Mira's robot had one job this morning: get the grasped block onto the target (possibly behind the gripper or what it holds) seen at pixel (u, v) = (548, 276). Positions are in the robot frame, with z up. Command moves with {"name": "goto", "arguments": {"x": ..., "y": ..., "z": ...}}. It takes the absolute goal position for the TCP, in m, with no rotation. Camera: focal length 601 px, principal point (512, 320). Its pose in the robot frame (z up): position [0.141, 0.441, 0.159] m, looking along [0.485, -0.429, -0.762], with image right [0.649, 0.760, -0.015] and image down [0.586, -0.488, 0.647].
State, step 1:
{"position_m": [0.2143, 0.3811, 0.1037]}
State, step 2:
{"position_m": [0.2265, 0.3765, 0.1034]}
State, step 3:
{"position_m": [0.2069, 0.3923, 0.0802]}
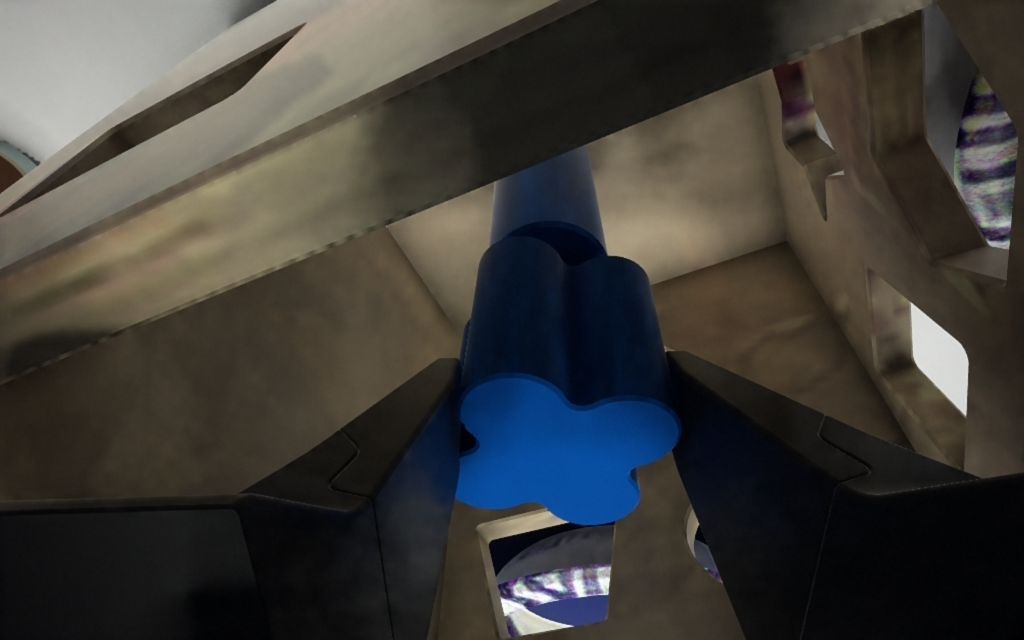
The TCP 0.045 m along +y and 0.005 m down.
{"name": "goto", "arguments": {"x": 0.2069, "y": 0.4373, "z": 0.0752}}
